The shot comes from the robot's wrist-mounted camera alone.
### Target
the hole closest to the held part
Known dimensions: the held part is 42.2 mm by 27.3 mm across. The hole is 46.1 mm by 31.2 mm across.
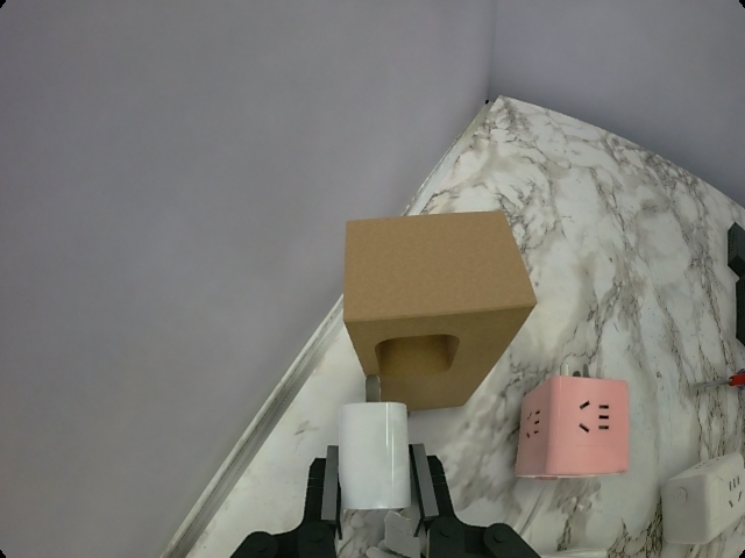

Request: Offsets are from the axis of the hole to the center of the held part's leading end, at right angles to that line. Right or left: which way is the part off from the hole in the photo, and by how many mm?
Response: Left, 19 mm

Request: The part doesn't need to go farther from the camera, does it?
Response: No, it doesn't.

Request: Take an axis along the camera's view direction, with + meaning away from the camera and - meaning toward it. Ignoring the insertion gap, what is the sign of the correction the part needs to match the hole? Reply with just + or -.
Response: -

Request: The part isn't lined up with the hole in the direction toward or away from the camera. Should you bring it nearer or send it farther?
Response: Nearer
